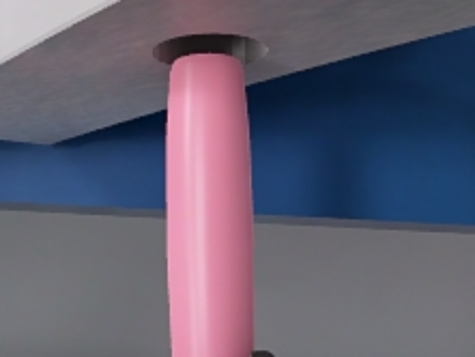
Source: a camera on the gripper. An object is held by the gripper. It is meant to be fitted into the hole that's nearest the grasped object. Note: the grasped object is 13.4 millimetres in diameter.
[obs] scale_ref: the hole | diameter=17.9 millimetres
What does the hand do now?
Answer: Move the object 0.44 cm toward the camera. Then slide it straight in.
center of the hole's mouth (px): [209, 52]
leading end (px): [206, 62]
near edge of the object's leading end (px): [206, 52]
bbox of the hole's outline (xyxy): [151, 33, 267, 68]
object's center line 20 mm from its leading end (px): [209, 186]
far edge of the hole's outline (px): [209, 68]
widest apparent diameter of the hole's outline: 117 px
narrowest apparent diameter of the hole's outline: 35 px
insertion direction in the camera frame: [-0.02, -1.00, 0.09]
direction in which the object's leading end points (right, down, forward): [-0.02, -1.00, 0.07]
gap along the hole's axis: 0.04 cm
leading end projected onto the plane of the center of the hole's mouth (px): [206, 60]
